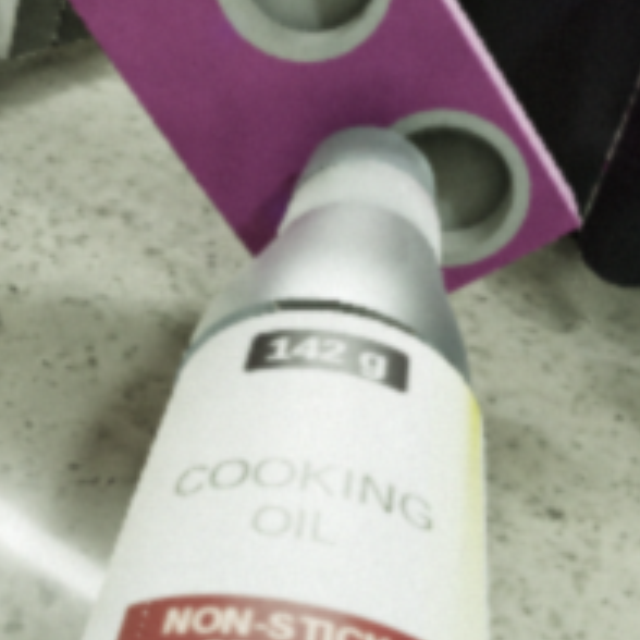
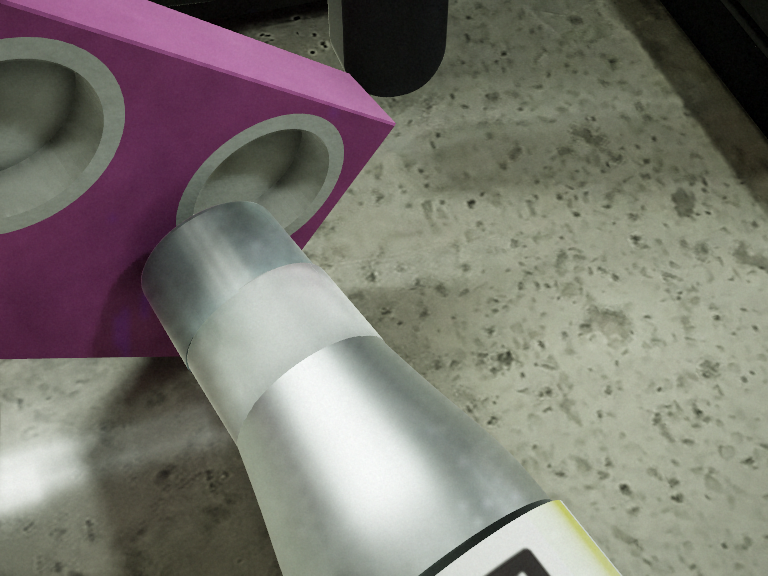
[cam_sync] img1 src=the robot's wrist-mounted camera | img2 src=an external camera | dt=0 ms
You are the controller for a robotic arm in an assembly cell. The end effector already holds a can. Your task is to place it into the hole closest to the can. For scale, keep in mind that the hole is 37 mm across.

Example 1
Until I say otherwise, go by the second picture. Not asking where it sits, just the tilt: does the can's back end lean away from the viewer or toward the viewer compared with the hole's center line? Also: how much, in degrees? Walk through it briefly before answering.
If it were straight, the can would be seen about 56° from end-on
It's seen about 59° from end-on
Its back end leans 59 - 56 = 3° away from the viewer, so its leading end points toward the viewer
Final answer: 3° away
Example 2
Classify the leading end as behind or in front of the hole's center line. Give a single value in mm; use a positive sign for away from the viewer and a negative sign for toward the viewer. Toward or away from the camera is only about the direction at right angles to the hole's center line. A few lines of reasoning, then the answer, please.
The second picture: leading end at x=206, y=251, hole at x=263, y=191
The first picture: leading end at x=369, y=184, hole at x=444, y=191
Let g be the gap along the axis, d the offset away from the second picture's camera, and s the offset to the right in the second picture
s ≈ -18.8 mm
In the second picture it looks 2.7 mm out along the axis: 0.82 g + 0.57 d + 0.03 s = 2.7
In the first picture it looks -1.3 mm out along the axis: 0.42 g + 0.91 d - 0.04 s = -1.3
Solving: g = 8.2 mm, d = -6.0 mm
Final answer: -6.0
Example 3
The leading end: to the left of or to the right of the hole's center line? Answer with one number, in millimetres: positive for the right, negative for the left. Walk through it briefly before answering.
Leading end at x=206, y=251, hole at x=263, y=191
Gap along the axis ≈ 8.0 mm
Pushed straight in, it lands at x=189, y=227
Its miss has a component of 81.5 px to the left
Scale that way ≈ 4.34 px/mm
Offset = 81.5 / 4.34 = 18.8 mm
Final answer: -18.8
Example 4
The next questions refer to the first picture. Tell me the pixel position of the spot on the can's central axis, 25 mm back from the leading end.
x=359, y=235
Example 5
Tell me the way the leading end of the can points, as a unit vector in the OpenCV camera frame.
[0.01, -0.42, 0.91]
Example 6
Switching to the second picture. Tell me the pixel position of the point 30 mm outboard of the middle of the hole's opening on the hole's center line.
x=333, y=278
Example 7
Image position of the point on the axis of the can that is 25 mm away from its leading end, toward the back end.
x=265, y=333
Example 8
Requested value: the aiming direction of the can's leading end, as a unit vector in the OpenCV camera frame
[-0.58, -0.72, 0.39]
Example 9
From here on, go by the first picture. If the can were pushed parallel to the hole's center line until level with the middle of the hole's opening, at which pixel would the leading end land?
x=371, y=171
